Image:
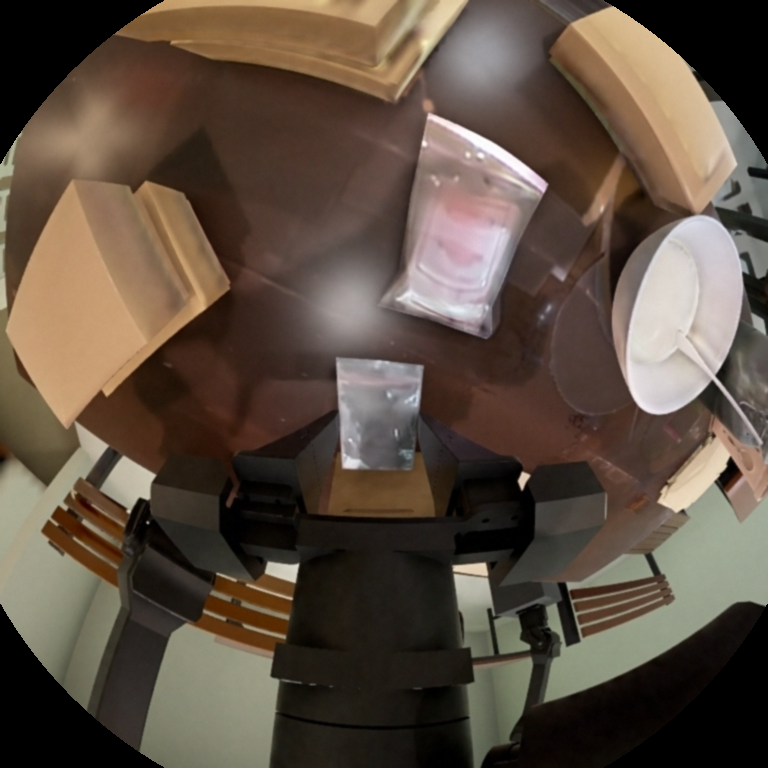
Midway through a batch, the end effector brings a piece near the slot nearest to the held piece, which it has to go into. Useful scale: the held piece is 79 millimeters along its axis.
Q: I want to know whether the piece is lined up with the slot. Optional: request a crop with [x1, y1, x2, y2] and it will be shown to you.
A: [240, 360, 470, 590]
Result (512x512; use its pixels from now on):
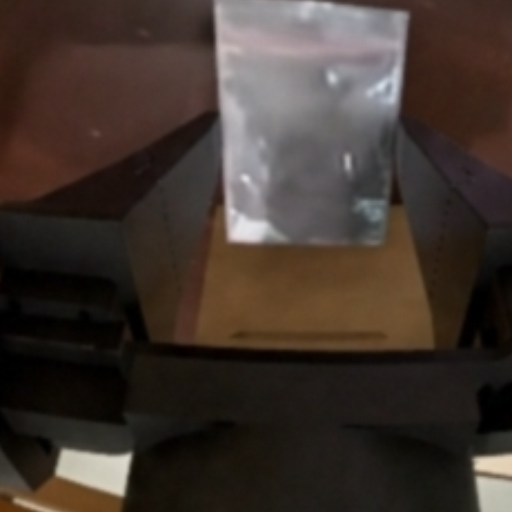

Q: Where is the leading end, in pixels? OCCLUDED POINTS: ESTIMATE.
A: [305, 244]

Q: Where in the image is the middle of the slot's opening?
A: [309, 336]

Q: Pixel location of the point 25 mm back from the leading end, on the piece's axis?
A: [305, 177]

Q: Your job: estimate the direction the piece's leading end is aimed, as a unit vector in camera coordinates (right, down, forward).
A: [-0.01, 0.92, 0.40]

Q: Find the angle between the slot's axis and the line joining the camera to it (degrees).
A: 34°

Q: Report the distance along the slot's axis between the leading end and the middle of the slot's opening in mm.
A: 26.0 mm

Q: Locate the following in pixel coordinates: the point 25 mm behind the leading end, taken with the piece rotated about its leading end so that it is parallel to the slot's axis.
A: [304, 184]

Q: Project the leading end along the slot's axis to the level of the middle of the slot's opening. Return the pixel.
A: [307, 296]

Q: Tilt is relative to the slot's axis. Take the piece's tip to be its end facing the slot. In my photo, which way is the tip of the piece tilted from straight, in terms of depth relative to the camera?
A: Toward the camera

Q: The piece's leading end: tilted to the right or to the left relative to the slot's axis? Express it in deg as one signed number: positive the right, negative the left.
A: -1

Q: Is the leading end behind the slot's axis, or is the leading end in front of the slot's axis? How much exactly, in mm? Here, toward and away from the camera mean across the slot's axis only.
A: Behind, 16.3 mm

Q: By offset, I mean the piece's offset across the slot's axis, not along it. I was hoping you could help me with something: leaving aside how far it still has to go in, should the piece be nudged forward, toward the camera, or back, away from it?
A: forward
